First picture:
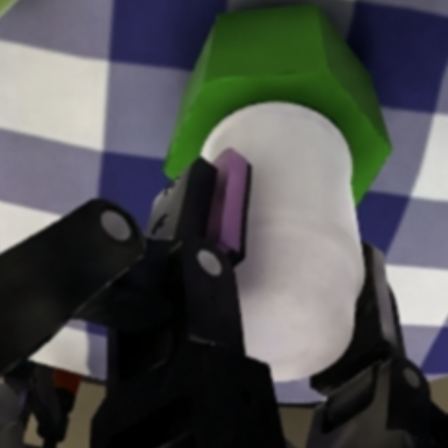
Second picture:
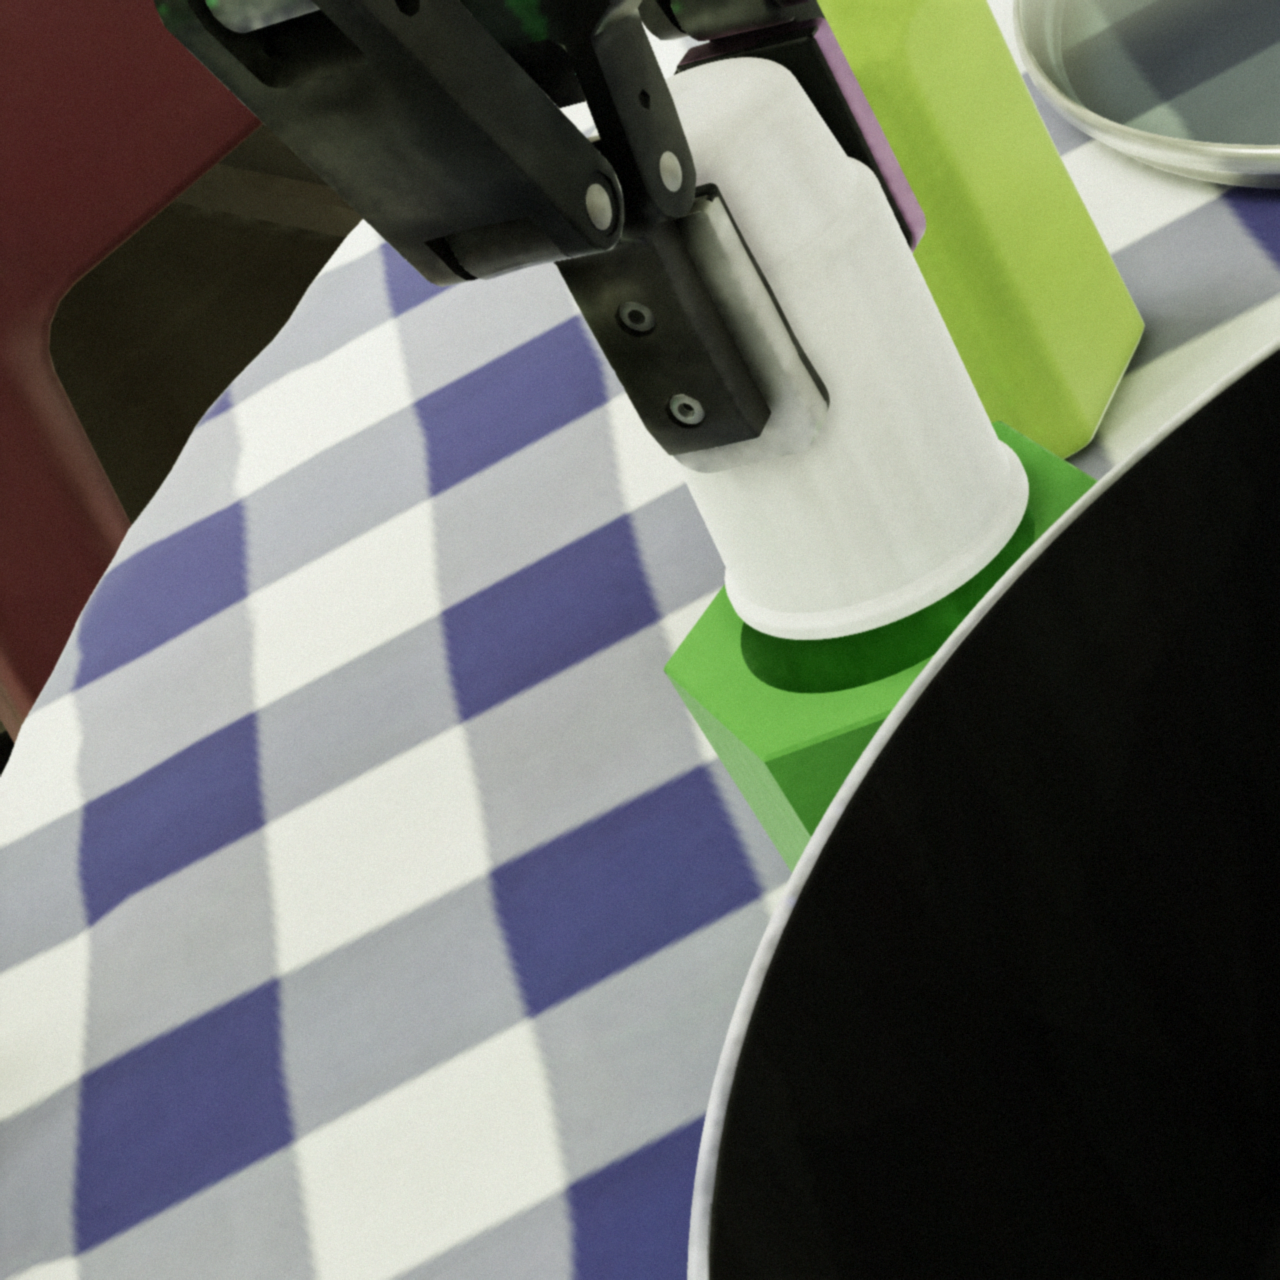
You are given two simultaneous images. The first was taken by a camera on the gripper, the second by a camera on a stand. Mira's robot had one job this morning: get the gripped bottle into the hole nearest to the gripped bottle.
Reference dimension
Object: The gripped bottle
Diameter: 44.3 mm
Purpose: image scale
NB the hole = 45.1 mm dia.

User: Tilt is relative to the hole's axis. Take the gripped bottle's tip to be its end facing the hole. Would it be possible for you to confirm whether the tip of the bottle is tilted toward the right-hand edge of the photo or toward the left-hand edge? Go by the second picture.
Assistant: It is tilted toward the left-hand edge.
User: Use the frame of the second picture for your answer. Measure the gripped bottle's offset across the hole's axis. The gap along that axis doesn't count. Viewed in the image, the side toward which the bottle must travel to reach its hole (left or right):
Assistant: Left
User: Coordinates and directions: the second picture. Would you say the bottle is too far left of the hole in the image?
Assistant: No
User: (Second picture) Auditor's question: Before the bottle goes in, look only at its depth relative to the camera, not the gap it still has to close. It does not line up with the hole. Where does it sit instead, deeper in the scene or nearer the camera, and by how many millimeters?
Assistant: Deeper in the scene, 0.7 mm
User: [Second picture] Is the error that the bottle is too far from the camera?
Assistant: Yes
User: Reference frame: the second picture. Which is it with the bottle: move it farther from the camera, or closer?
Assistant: Move it closer to the camera, 0.7 mm.
